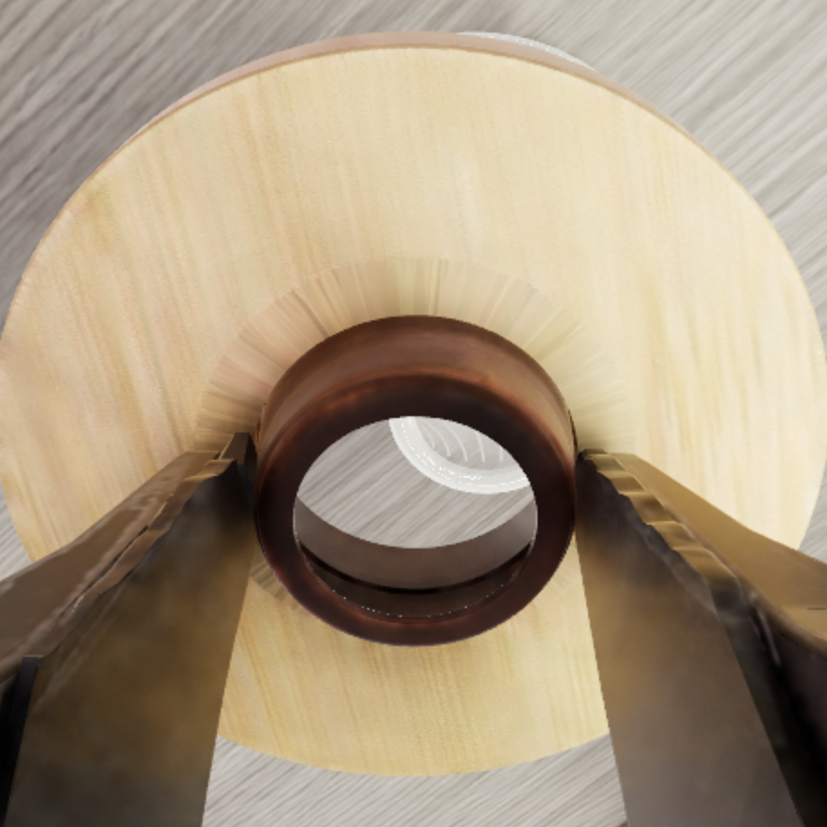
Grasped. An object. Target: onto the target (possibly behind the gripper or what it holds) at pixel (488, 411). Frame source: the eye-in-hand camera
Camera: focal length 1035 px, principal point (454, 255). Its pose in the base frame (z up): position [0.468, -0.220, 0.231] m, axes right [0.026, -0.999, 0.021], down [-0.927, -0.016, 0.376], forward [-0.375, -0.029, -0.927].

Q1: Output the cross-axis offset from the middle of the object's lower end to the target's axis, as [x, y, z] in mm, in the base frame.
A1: [-3.4, -11.9, 0.0]

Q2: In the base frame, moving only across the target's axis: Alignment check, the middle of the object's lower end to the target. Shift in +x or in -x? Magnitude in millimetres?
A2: -x, 3.4 mm

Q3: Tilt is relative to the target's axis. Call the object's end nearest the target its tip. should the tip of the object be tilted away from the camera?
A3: no

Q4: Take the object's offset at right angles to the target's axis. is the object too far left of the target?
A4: yes

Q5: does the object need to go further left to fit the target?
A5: no

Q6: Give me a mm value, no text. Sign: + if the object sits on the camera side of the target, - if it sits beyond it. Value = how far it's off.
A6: 4.1

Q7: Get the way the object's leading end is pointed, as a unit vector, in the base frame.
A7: [-0.03, 0.01, -1.00]

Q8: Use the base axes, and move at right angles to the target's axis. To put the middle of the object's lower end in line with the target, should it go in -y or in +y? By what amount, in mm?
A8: -y, 11.9 mm
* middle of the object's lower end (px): (416, 420)
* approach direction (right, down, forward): [-0.02, -0.38, 0.93]
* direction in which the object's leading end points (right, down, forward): [-0.03, -0.35, 0.94]
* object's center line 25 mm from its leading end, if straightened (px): (414, 518)
